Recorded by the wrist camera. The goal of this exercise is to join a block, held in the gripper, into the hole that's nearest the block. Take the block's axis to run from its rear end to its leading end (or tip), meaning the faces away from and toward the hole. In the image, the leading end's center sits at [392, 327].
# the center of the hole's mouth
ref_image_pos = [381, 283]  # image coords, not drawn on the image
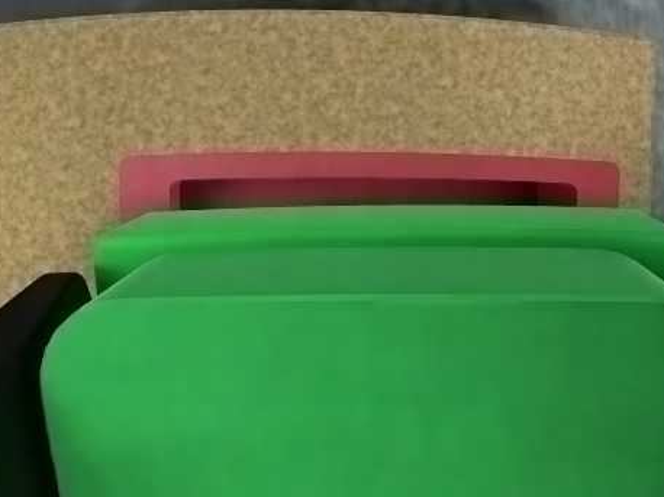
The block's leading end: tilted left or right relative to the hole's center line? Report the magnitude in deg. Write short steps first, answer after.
Leading end at [392, 327]
30 mm back along its center line: [388, 421]
If it were straight, that would be at [451, 398]
The difference has a component of 61.0 px left
At about 10.65 px/mm, that's 61.0 / 10.65 = 5.7 mm
Its rear end leans asin(5.7 / 30) = 11° that way, so its leading end points right
Answer: 11° right
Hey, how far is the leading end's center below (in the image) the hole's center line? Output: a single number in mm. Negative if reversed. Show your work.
Leading end at [392, 327], hole at [381, 283]
Gap along the axis ≈ 23.2 mm
Pushed straight in, it lands at [365, 295]
Its miss has a component of 12.3 px down in the image
Scale that way ≈ 6.25 px/mm
Offset = 12.3 / 6.25 = 2.0 mm
Answer: 2.0
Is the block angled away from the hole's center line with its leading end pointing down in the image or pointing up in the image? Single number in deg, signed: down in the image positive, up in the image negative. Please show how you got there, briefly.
Leading end at [392, 327]
30 mm back along its center line: [388, 421]
If it were straight, that would be at [451, 398]
The difference has a component of 21.7 px down in the image
At about 10.33 px/mm, that's 21.7 / 10.33 = 2.1 mm
Its rear end leans asin(2.1 / 30) = 4° that way, so its leading end points up in the image
Answer: -4
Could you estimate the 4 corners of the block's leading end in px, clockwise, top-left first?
[142, 212], [641, 208], [621, 438], [165, 438]
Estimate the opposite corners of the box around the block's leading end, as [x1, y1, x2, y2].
[142, 208, 641, 438]
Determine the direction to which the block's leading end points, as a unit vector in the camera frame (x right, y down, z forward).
[0.05, -0.34, 0.94]
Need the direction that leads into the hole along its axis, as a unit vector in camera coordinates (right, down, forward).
[-0.14, -0.27, 0.95]
